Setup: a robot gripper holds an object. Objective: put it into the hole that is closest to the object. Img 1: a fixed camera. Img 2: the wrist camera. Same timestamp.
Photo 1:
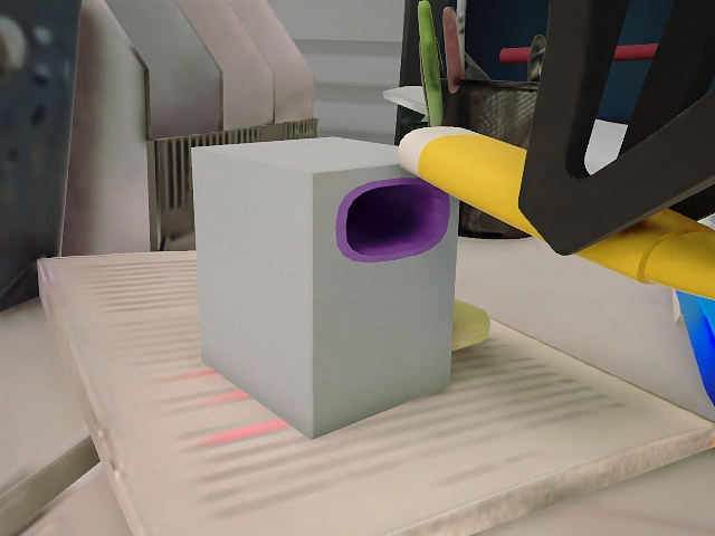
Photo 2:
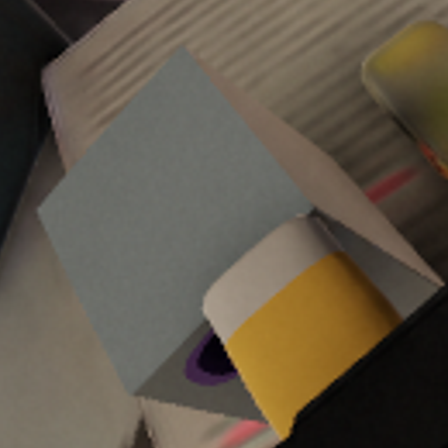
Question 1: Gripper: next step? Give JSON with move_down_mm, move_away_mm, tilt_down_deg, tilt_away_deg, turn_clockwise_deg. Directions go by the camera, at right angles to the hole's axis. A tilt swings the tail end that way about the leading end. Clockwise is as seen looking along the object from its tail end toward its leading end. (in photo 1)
{"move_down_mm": 19.2, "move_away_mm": -6.4, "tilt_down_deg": -11, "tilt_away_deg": 2, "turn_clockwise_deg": 0}
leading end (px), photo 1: (433, 147)
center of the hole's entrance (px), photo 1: (396, 219)
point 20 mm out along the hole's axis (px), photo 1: (456, 234)
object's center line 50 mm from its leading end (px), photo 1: (595, 219)
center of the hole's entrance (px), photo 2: (266, 318)
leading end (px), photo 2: (257, 259)
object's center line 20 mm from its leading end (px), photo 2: (322, 351)
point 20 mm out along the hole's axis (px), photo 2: (321, 395)
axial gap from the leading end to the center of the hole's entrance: 1.4 mm
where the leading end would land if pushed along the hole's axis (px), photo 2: (253, 254)
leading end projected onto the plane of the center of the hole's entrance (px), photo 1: (429, 147)
